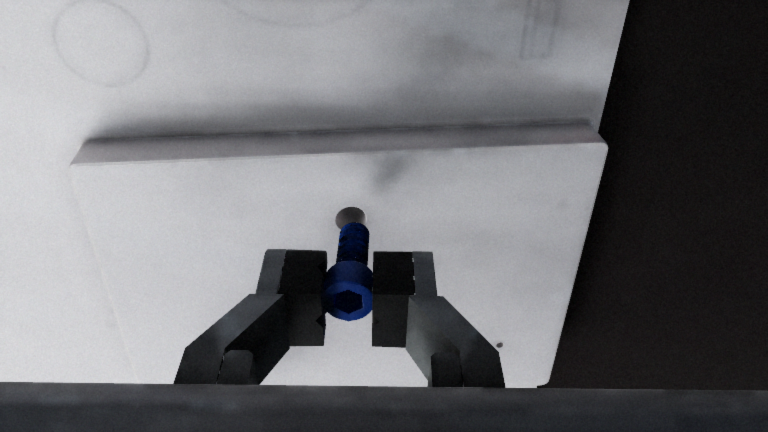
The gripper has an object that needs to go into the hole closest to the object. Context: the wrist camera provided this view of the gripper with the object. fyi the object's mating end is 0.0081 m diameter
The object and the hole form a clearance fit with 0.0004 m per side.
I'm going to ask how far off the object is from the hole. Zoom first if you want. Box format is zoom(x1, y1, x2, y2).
zoom(240, 150, 440, 350)
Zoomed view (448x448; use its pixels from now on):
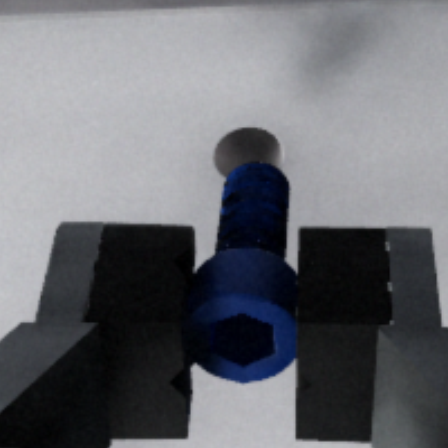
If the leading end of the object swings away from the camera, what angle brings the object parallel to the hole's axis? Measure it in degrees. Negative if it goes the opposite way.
-2
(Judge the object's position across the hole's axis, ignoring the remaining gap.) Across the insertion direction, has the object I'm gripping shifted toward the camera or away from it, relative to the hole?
It has shifted toward the camera.
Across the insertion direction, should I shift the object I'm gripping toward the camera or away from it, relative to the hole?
I should shift it away from the camera.
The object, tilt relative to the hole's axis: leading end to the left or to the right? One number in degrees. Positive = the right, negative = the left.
7
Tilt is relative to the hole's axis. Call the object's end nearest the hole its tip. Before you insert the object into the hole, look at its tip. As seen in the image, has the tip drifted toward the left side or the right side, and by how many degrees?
The right side, 7 degrees
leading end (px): (256,186)
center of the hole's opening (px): (248,156)
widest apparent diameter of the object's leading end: 66 px
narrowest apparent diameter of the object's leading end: 54 px
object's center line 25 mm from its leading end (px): (244,319)
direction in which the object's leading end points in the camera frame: [0.01, -0.55, 0.83]
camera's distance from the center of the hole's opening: 18.0 cm
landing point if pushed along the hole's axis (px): (250,132)
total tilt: 7°
